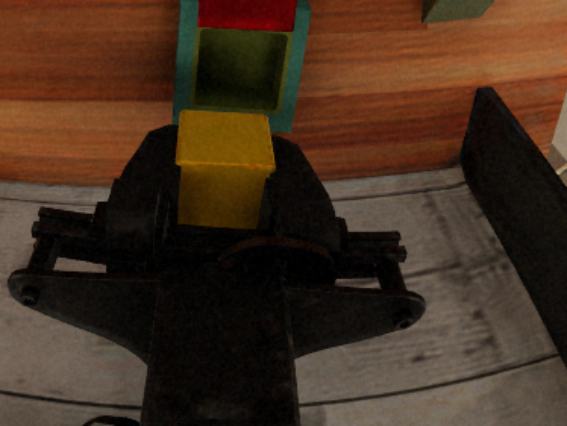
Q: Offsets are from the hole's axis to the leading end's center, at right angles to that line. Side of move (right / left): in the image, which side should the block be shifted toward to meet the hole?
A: Right
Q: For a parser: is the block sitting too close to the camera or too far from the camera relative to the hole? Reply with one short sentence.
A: It is too far from the camera.
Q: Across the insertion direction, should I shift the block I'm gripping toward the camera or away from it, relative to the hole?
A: I should shift it toward the camera.
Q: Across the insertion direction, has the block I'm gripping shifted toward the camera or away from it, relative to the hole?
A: It has shifted away from the camera.
